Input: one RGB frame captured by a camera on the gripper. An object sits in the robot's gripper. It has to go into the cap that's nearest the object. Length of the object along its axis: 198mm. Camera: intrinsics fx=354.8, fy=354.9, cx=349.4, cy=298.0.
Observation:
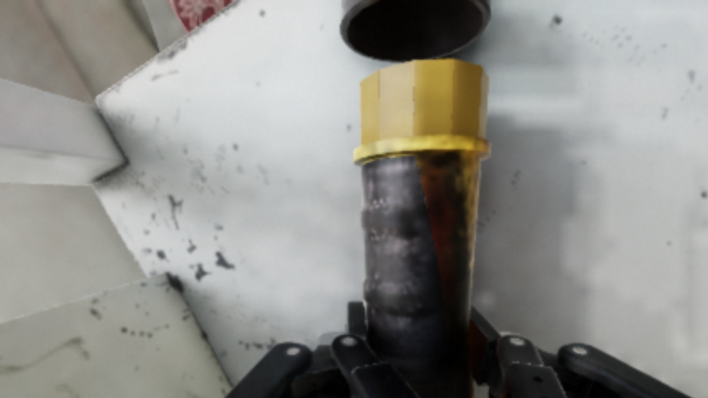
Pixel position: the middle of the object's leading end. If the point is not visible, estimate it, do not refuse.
(421, 85)
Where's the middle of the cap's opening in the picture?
(412, 32)
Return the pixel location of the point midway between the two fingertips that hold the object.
(407, 318)
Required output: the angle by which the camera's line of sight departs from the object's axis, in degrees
72.8°
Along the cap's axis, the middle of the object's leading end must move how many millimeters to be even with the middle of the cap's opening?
18 mm
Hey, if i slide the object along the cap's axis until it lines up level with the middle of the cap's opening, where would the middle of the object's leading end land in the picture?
(423, 30)
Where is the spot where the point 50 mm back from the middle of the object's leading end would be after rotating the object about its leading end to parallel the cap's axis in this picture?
(416, 225)
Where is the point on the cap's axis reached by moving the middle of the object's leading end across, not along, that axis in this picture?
(411, 87)
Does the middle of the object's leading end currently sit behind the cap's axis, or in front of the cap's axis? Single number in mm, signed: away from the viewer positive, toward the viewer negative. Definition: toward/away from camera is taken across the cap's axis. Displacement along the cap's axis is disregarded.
-1
